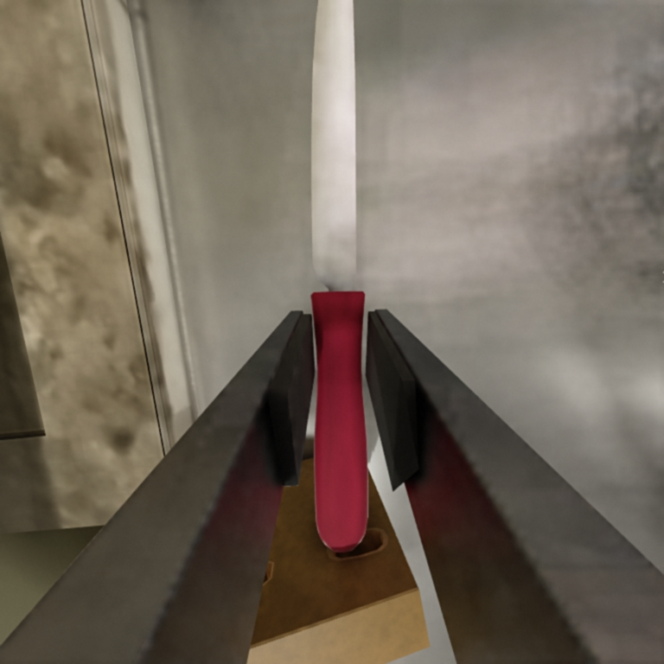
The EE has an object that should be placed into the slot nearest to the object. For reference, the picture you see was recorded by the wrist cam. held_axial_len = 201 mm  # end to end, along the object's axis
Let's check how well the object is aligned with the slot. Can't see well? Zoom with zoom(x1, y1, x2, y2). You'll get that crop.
zoom(230, 360, 530, 660)
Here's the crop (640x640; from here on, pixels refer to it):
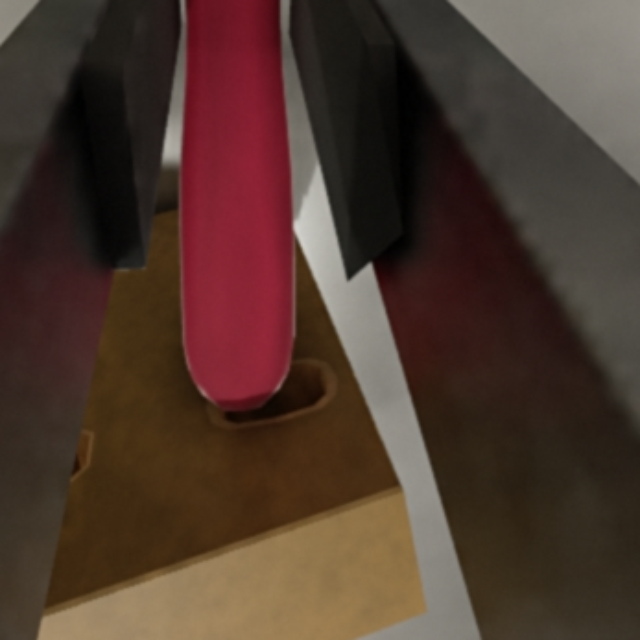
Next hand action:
Tilt the object's tail end 10° left and 6° farther from the camera, pivoting on its leading end. Move the object 6.1 mm right and 3.0 mm farther from the camera. Then guide it straight in.
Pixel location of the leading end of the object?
(240, 398)
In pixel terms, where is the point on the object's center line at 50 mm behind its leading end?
(237, 152)
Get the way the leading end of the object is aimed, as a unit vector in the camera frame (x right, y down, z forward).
[0.02, 0.99, 0.15]
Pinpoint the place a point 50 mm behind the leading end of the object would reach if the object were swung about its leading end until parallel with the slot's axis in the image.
(185, 145)
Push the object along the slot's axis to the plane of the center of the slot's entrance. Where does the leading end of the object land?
(244, 418)
